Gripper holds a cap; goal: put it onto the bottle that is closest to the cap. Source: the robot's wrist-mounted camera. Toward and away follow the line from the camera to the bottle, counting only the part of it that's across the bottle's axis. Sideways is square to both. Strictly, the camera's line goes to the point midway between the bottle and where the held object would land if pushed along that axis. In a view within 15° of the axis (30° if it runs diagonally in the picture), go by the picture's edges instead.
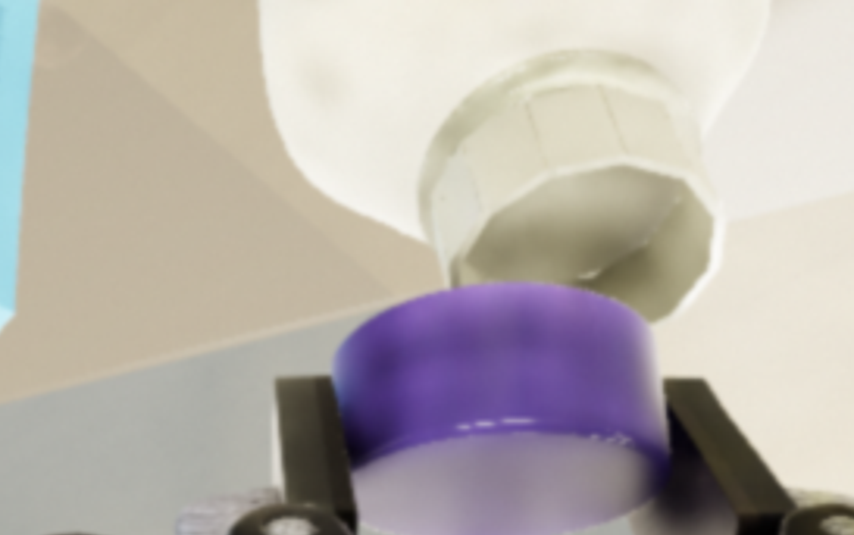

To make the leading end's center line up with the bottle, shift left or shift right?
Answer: right
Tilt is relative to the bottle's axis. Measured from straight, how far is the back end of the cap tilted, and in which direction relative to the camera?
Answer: 15.4°, away from the camera
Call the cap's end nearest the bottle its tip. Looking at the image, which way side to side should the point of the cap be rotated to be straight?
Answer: Left
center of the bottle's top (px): (586, 268)
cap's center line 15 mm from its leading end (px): (497, 473)
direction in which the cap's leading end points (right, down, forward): [-0.01, -0.93, 0.37]
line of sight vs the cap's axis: 65.2 degrees
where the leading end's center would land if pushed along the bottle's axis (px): (469, 288)
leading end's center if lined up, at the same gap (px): (610, 339)
